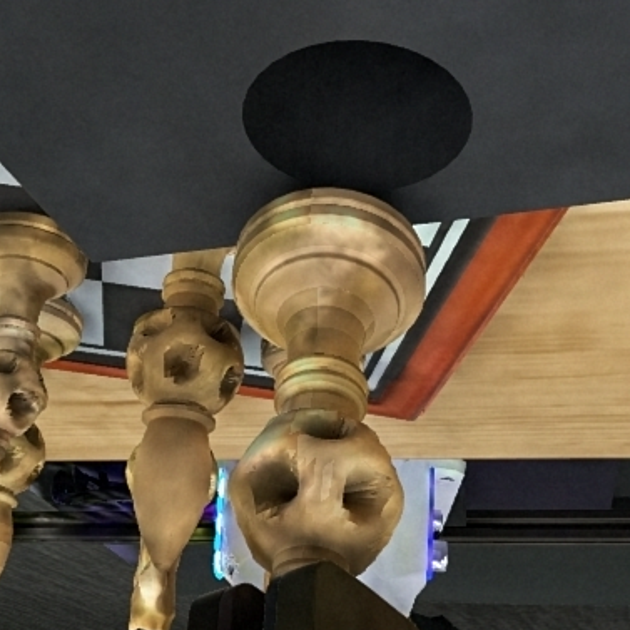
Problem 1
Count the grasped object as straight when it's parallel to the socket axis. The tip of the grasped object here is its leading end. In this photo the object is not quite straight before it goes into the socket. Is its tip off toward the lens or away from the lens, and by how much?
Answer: Away from the lens, 17°
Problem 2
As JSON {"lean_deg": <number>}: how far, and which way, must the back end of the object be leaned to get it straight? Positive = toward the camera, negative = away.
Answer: {"lean_deg": -17}
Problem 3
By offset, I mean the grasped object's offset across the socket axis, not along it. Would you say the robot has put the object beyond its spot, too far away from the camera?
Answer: Yes
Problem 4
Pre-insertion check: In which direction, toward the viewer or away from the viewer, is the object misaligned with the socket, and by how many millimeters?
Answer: Away from the viewer, 20.5 mm
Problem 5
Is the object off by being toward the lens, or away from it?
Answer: Away from the lens, 20.5 mm.
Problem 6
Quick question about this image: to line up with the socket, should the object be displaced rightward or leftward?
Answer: It should be displaced rightward.
